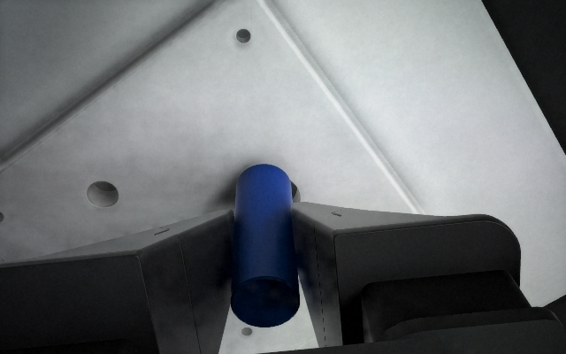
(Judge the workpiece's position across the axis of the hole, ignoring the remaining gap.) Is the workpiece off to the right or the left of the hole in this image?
The left
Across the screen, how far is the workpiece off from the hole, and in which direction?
1.7 mm to the left
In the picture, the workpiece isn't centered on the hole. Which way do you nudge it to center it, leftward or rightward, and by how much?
Rightward, 1.7 mm
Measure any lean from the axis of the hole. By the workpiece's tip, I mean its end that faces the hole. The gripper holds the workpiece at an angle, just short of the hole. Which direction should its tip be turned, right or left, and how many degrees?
Left, 3 degrees
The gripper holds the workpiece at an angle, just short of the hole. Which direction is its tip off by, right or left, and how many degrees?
Right, 3 degrees
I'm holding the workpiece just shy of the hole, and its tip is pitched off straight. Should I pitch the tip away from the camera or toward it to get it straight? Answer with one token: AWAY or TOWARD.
AWAY
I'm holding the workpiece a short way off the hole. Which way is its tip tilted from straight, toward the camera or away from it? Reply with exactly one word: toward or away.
toward
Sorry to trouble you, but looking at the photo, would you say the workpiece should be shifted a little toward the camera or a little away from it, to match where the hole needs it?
away
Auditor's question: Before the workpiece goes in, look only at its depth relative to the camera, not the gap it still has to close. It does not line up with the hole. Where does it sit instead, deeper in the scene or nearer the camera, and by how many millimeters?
Nearer the camera, 6.5 mm
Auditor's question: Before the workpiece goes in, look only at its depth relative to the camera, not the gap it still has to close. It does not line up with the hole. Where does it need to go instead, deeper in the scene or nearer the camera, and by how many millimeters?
Deeper in the scene, 6.5 mm
